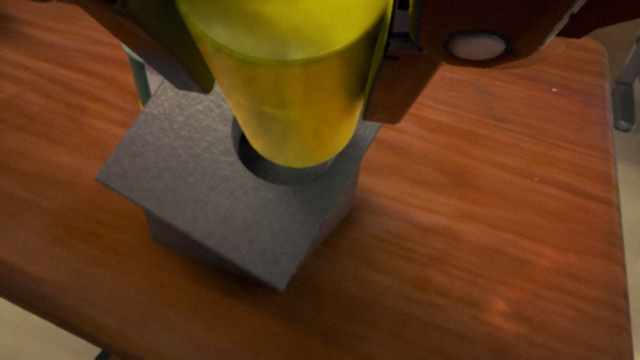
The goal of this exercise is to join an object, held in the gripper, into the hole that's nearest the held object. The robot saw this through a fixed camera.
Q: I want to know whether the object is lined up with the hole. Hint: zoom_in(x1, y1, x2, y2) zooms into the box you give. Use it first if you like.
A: zoom_in(190, 0, 490, 300)
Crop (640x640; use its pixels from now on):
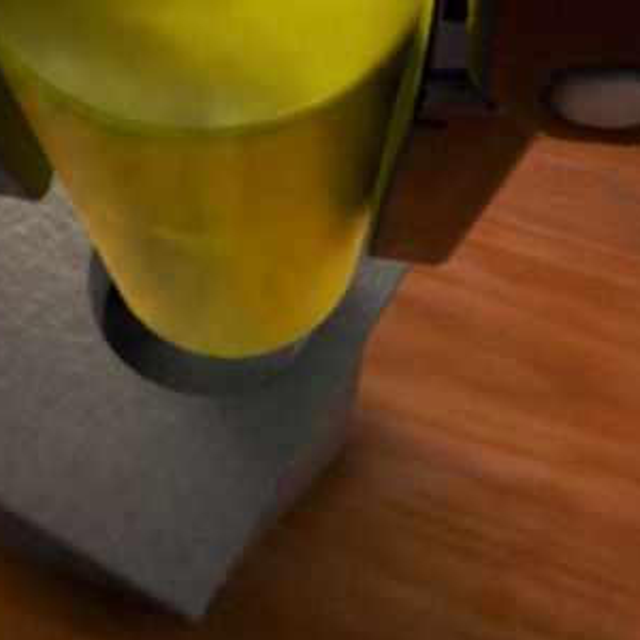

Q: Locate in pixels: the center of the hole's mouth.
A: [207, 279]

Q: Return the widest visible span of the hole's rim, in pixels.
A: 235 px

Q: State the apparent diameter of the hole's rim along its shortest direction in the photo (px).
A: 227 px

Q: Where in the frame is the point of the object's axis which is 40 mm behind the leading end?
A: [217, 63]

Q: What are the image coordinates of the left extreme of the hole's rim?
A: [87, 276]

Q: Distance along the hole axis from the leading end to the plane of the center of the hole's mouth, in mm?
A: Can't tell exactly from nearly end-on: probably 9 to 23 mm. A side view would settle it.

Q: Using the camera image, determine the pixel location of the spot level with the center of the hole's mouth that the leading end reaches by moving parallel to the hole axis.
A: [225, 273]

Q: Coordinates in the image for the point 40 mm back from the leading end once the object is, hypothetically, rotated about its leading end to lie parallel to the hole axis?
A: [265, 91]

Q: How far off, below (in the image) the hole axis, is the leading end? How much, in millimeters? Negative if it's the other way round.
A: -0.9

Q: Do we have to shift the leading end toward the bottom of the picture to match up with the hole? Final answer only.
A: Yes

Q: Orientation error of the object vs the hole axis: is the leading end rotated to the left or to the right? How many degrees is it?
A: Right, 5°

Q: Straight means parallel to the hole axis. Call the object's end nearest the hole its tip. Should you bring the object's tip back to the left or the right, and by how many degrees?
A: The left, 5°

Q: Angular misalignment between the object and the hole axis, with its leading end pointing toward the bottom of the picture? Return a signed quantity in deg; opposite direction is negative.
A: 3

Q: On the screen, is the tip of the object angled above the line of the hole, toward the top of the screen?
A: No

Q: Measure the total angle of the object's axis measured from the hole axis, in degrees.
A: 6°
